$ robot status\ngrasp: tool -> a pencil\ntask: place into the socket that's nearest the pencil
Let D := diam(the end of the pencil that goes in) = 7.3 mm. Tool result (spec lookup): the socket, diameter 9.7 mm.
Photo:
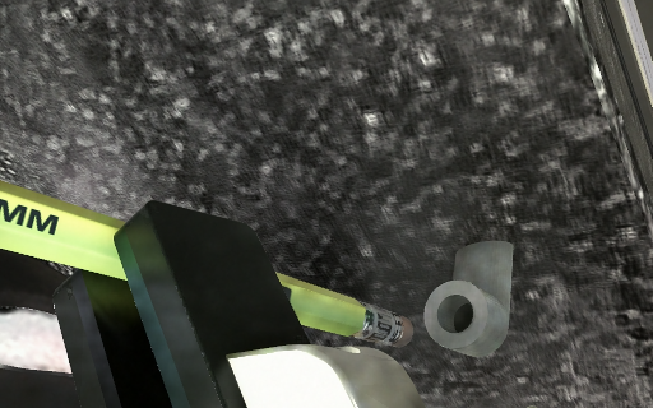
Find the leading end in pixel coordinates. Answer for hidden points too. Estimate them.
(400, 332)
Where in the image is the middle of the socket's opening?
(455, 313)
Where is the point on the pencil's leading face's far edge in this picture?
(388, 326)
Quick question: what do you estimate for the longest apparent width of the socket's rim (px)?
39 px
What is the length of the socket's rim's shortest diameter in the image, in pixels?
36 px
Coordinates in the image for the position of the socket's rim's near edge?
(472, 320)
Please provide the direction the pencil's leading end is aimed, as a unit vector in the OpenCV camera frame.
[0.60, 0.30, 0.74]
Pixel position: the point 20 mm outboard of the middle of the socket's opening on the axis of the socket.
(419, 297)
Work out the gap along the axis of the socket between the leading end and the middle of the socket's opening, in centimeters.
2.39 cm
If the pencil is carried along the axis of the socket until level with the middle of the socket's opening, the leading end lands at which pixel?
(445, 347)
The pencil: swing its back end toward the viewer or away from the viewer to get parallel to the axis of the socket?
toward
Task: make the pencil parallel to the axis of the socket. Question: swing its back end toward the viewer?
yes
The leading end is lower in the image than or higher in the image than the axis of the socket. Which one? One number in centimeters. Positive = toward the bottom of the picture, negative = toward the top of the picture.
0.86
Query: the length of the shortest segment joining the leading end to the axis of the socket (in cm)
0.87 cm
